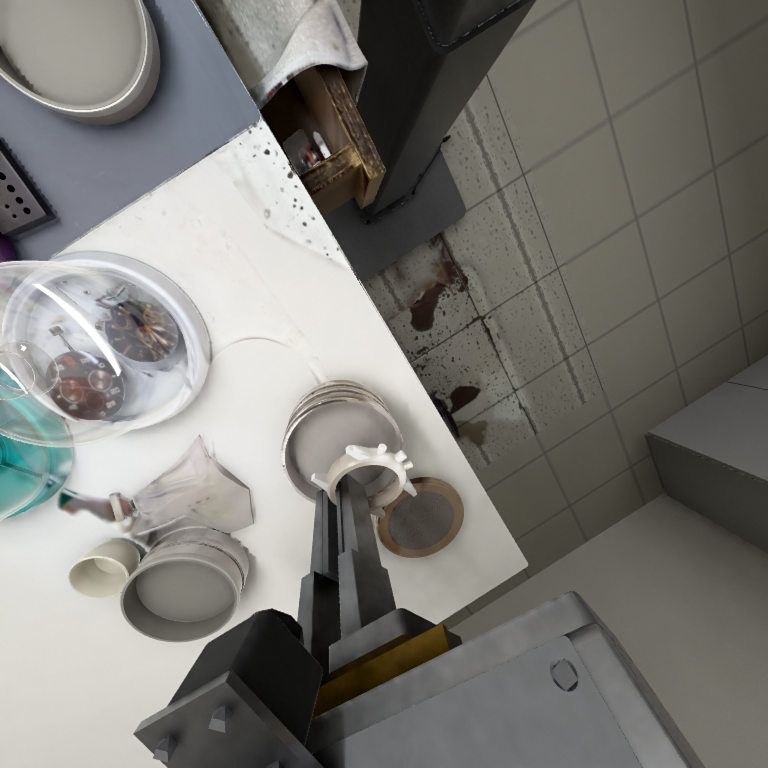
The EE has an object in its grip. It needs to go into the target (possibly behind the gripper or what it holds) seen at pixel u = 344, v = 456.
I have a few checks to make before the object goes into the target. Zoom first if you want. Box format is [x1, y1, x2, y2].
[230, 350, 500, 620]
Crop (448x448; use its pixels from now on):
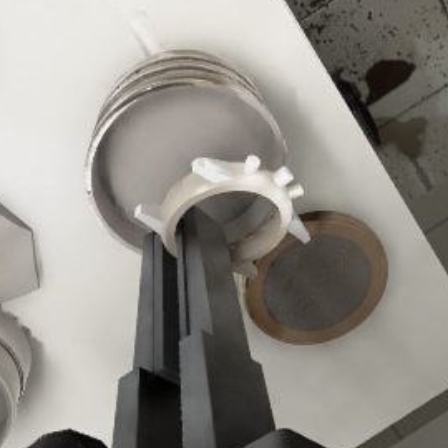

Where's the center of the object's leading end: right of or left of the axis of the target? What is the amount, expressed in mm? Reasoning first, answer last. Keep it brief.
Leading end at [224, 206], target at [189, 175]
Gap along the axis ≈ 15.7 mm
Pushed straight in, it lands at [220, 181]
Its miss has a component of 29.6 px right
Scale that way ≈ 2.97 px/mm
Offset = 29.6 / 2.97 = 10.0 mm
Final answer: Right, 10.0 mm

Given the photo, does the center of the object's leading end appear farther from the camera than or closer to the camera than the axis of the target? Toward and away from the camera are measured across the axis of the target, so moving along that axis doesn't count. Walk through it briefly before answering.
Leading end at [224, 206], target at [189, 175]
Gap along the axis ≈ 15.7 mm
Pushed straight in, it lands at [220, 181]
Its miss has a component of 10.1 px farther from the camera
Scale that way ≈ 2.64 px/mm
Offset = 10.1 / 2.64 = 3.8 mm
Final answer: Farther

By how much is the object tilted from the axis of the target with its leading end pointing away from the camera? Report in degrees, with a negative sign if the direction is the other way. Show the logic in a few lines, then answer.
If it were straight, the object would be seen about 32° from end-on
It's seen about 49° from end-on
Its rear end leans 49 - 32 = 17° farther from the camera, so its leading end points closer to the camera
Final answer: -17
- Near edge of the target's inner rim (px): [176, 86]
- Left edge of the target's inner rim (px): [91, 191]
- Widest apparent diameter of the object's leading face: 127 px
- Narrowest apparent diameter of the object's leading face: 85 px
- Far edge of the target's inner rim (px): [201, 256]
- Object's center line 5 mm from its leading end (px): [227, 218]
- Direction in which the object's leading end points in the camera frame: [-0.19, -0.53, 0.83]
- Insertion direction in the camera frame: [-0.16, -0.26, 0.95]
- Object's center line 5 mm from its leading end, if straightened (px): [226, 214]
